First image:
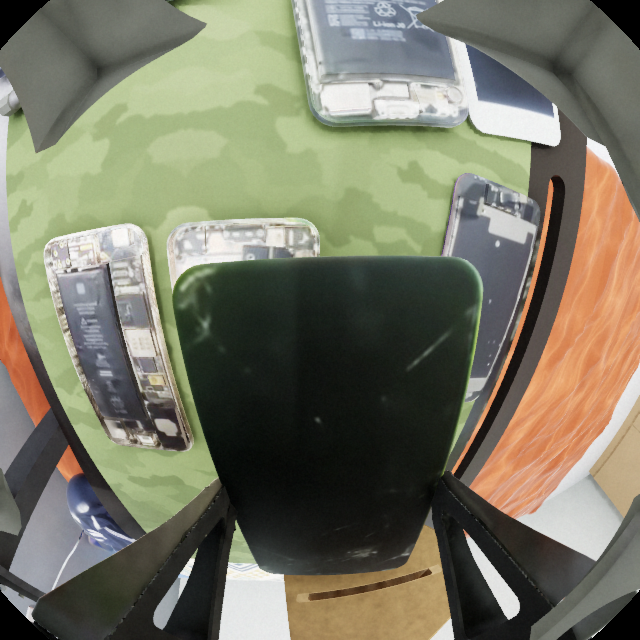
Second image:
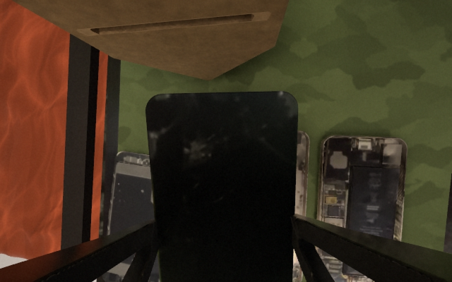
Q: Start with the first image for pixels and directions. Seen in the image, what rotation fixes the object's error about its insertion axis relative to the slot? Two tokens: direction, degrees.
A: anticlockwise 7
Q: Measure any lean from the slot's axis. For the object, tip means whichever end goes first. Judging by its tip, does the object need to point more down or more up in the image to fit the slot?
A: up
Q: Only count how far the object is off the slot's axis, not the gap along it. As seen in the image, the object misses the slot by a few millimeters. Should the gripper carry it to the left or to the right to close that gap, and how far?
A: To the right, 23.2 mm
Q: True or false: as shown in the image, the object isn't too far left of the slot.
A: False
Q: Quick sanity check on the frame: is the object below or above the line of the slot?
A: Above
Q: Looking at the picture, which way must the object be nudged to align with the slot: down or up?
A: Down
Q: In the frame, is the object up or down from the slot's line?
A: It's up from the line in the frame.
